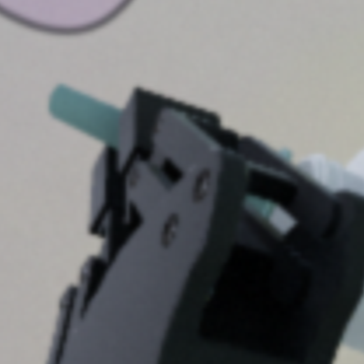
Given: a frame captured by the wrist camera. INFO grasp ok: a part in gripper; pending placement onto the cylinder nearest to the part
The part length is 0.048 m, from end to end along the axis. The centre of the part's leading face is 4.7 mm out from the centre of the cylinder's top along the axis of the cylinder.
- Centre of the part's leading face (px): x=267, y=198
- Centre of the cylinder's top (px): x=288, y=207
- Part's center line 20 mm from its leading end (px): x=179, y=157
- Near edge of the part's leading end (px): x=277, y=202
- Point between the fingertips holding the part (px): x=156, y=132
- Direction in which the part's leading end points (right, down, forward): [0.89, 0.44, 0.15]
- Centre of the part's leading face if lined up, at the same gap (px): x=268, y=198
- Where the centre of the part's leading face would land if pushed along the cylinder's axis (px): x=288, y=207

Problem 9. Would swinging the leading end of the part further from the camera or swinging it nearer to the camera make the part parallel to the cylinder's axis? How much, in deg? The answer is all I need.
3° further

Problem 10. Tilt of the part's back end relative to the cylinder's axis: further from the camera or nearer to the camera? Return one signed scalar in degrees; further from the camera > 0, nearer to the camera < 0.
3

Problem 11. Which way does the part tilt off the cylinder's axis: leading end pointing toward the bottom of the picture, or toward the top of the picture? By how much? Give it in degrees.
1° down

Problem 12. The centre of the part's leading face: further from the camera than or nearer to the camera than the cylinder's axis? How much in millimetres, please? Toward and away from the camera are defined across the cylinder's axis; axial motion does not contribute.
Hard to tell from this view: somewhere between 2.0 mm nearer and 10.0 mm further. A closer look or another angle would help.
